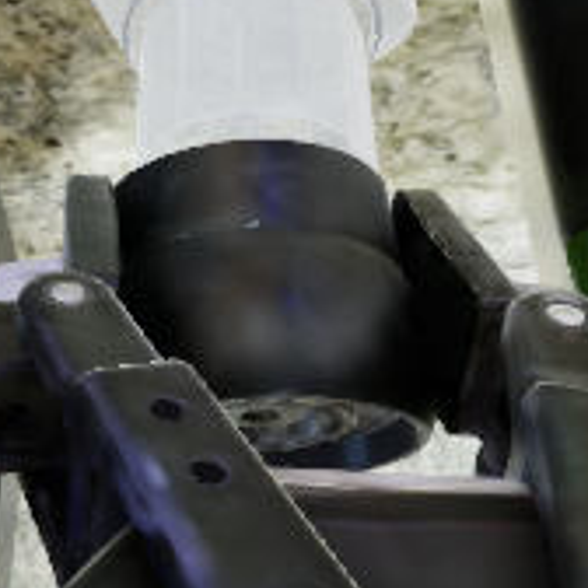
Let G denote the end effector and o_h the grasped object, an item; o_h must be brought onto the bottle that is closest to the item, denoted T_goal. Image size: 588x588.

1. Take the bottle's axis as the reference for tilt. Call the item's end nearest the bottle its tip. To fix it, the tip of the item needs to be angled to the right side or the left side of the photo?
It needs to be angled to the right side.
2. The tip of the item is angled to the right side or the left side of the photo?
It is angled to the left side.
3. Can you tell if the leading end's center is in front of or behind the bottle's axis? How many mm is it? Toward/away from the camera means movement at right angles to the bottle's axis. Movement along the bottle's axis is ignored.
1.5 mm in front
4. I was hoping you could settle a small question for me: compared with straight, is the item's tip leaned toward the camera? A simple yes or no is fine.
Yes
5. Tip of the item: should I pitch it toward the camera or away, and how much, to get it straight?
Away, 6.0°
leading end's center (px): (240, 211)
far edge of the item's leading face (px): (241, 270)
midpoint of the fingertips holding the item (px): (244, 225)
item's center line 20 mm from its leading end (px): (251, 324)
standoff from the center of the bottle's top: 7.0 mm
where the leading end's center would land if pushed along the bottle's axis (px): (240, 177)
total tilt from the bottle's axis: 7.1°
